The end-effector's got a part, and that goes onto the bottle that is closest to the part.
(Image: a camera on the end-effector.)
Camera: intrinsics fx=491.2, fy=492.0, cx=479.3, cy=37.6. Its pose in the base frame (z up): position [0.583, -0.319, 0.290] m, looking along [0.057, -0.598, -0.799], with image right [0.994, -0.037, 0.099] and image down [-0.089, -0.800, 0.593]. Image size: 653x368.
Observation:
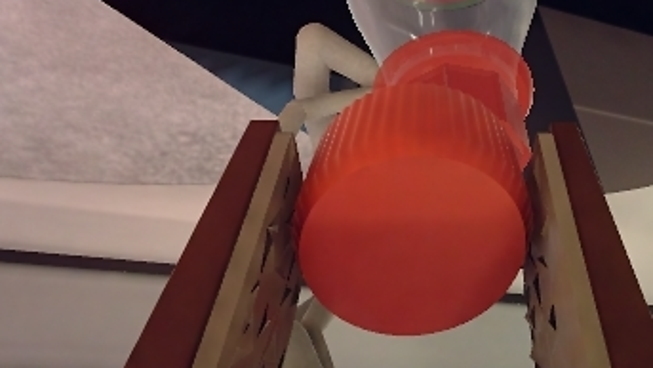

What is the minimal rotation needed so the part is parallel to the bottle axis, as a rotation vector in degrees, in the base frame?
[17, -2, 0]
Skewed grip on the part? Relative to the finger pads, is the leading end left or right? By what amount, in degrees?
Left, 1 degree
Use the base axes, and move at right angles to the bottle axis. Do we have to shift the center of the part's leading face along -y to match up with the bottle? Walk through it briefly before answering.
Move right ≈ 6.9 mm, along [1.00, -0.06, 0.00]
Move to the far side ≈ 6.7 mm, along [-0.06, -1.00, 0.00]
y: 6.9 × -0.06 + 6.7 × -1.0 = -7.1 mm
Answer: Yes
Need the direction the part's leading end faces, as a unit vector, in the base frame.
[-0.03, -0.29, -0.96]
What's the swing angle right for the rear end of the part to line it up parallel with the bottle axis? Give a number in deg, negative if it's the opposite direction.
-1
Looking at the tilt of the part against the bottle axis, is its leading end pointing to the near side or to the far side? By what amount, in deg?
Far side, 17 degrees
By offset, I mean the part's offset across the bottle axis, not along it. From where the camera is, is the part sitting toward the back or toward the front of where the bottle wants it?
front
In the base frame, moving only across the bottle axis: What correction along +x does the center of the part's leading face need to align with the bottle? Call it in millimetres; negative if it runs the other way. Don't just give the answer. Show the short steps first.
Move right ≈ 6.9 mm, along [1.00, -0.06, 0.00]
Move to the far side ≈ 6.7 mm, along [-0.06, -1.00, 0.00]
x: 6.9 × 1.0 + 6.7 × -0.06 = 6.5 mm
Answer: 6.5
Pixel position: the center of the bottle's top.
(459, 164)
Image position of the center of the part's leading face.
(416, 173)
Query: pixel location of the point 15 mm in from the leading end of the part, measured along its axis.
(415, 246)
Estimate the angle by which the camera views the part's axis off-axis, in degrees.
35 degrees
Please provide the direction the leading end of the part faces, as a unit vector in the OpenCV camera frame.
[-0.11, -0.33, 0.94]
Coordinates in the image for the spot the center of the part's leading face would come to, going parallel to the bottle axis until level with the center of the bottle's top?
(416, 140)
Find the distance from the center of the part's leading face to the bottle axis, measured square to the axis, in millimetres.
9.6 mm
